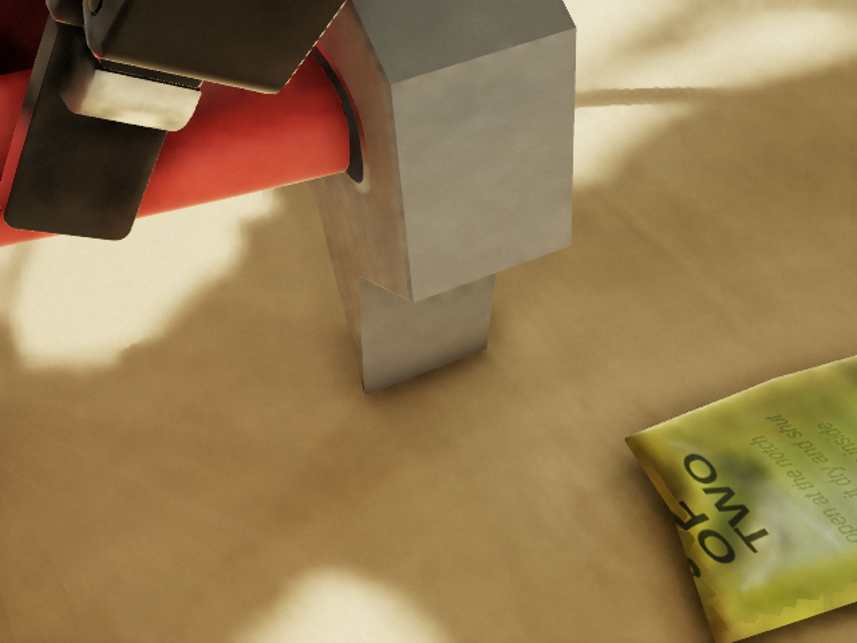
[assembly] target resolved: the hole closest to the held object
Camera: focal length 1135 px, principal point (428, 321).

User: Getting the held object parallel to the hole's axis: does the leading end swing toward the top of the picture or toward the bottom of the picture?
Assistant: Up
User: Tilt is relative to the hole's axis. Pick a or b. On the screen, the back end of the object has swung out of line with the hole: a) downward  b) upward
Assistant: b
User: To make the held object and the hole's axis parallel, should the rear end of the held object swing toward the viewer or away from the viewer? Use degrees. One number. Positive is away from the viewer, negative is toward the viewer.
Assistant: +4
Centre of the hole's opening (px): (316, 91)
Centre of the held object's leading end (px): (312, 92)
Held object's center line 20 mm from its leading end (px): (214, 113)
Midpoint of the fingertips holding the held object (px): (37, 161)
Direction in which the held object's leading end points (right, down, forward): [0.90, -0.27, 0.33]
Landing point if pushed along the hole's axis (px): (317, 91)
